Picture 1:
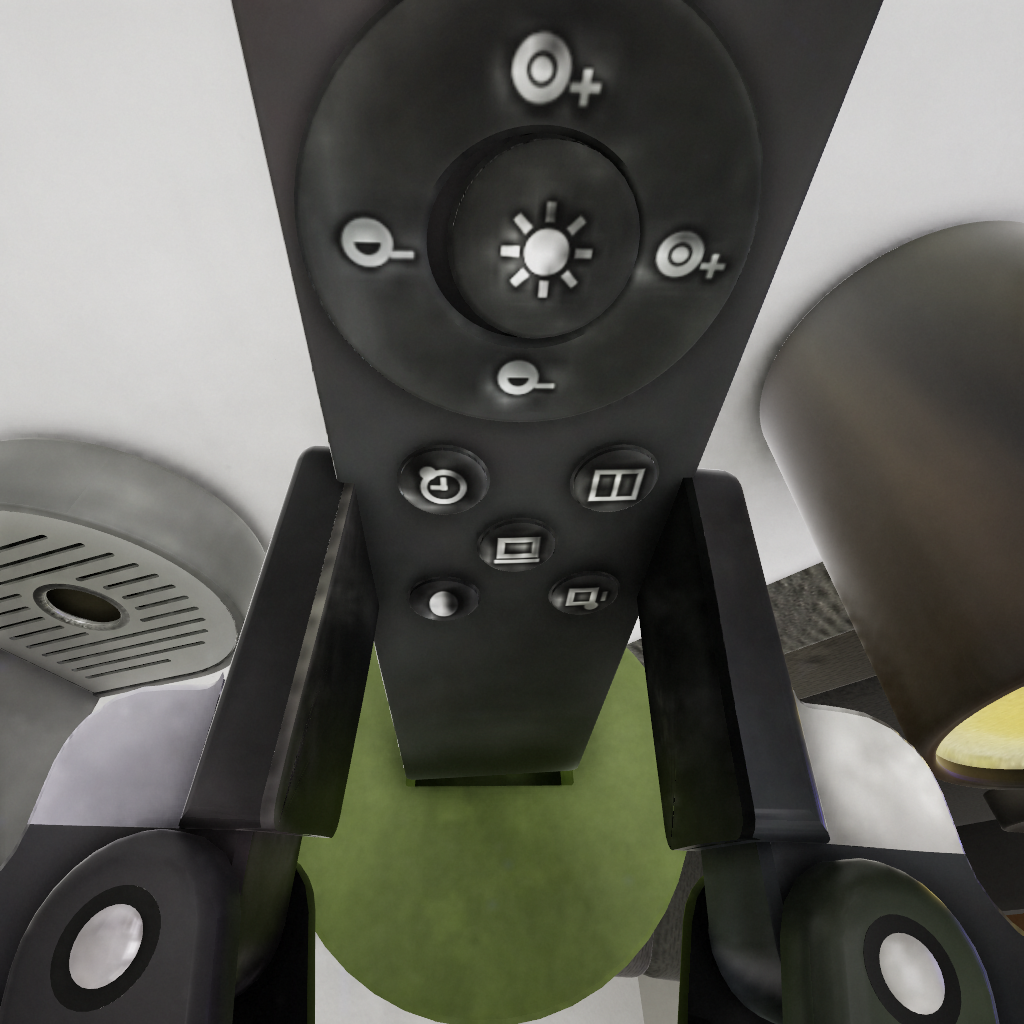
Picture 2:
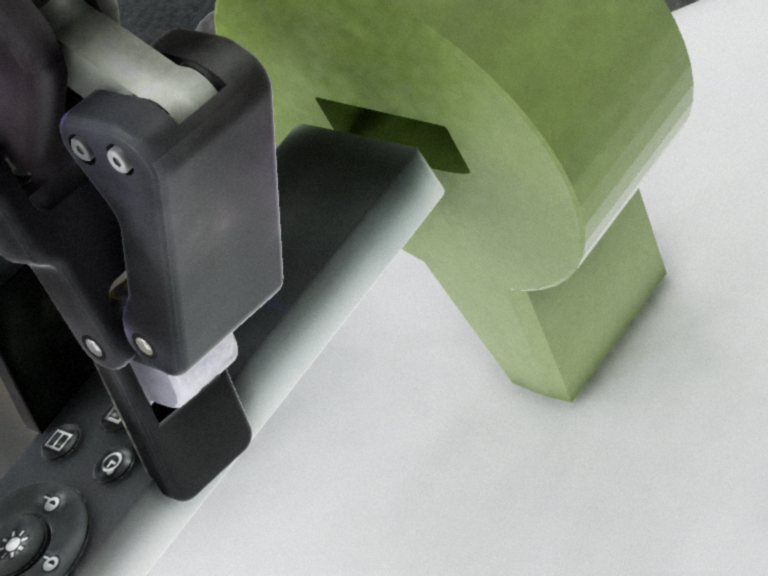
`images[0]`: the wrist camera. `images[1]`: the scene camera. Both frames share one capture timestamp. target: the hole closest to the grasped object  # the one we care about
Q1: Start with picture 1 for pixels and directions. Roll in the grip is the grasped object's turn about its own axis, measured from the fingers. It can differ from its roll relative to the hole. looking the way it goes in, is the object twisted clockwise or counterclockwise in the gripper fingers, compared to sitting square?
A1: counterclockwise

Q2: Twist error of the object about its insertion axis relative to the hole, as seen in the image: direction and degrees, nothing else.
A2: counterclockwise 3°

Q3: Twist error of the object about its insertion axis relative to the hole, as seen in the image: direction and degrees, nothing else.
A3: counterclockwise 3°

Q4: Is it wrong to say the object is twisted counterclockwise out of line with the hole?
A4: No
